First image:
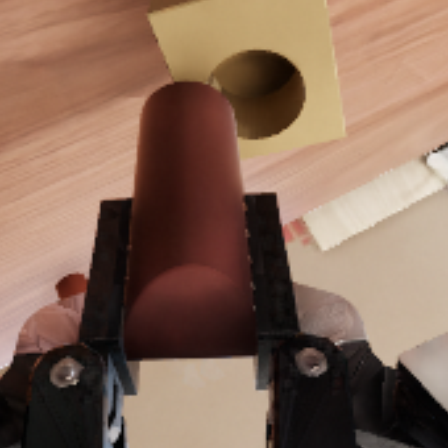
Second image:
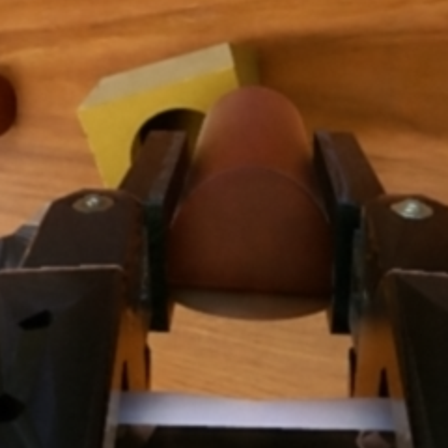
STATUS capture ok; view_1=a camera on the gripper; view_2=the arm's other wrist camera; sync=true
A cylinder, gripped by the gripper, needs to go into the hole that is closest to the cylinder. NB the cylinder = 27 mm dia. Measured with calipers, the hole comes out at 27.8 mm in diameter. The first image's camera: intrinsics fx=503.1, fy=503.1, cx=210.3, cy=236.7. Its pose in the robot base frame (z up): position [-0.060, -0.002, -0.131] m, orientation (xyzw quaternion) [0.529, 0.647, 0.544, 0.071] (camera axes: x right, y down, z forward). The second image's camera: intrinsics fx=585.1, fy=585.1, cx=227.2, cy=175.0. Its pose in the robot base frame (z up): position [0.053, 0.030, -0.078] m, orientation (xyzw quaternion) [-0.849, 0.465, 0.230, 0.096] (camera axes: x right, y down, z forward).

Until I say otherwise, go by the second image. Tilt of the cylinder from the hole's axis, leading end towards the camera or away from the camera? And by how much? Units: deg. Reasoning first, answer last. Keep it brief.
If it were straight, the cylinder would be seen about 18° from end-on
It's seen about 16° from end-on
Its tail end leans 18 - 16 = 2° towards the camera, so its leading end points away from the camera
Final answer: 2° away

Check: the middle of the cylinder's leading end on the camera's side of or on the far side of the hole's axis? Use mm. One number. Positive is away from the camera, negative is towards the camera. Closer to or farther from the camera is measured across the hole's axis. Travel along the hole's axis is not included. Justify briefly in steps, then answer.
The second image: leading end at (252, 136), hole at (182, 158)
The first image: leading end at (187, 122), hole at (254, 97)
Let g be the gap along the axis, d the offset away from the second image's camera, and s the offset to the right in the second image
s ≈ 19.2 mm
In the second image it looks -7.7 mm out along the axis: 0.33 g + 0.93 d - 0.17 s = -7.7
In the first image it looks 5.8 mm out along the axis: 0.52 g - 0.86 d = 5.8
Solving: g = 2.1 mm, d = -5.5 mm
Final answer: -5.5

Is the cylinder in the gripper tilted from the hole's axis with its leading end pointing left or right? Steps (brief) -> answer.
Leading end at (252, 136)
50 mm back along its center line: (251, 214)
If it were straight, that would be at (274, 217)
The difference has a component of 22.8 px left
At about 5.45 px/mm, that's 22.8 / 5.45 = 4.2 mm
Its tail end leans asin(4.2 / 50) = 5° that way, so its leading end points right
Final answer: right
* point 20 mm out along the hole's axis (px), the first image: (256, 140)
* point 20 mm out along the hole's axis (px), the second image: (179, 186)
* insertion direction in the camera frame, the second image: [-0.04, -0.36, 0.93]
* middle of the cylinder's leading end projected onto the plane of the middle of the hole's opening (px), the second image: (252, 134)
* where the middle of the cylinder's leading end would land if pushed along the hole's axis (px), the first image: (188, 118)

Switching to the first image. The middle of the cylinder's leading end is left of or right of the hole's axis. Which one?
left

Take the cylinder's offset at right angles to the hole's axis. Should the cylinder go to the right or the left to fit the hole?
It should go to the right.
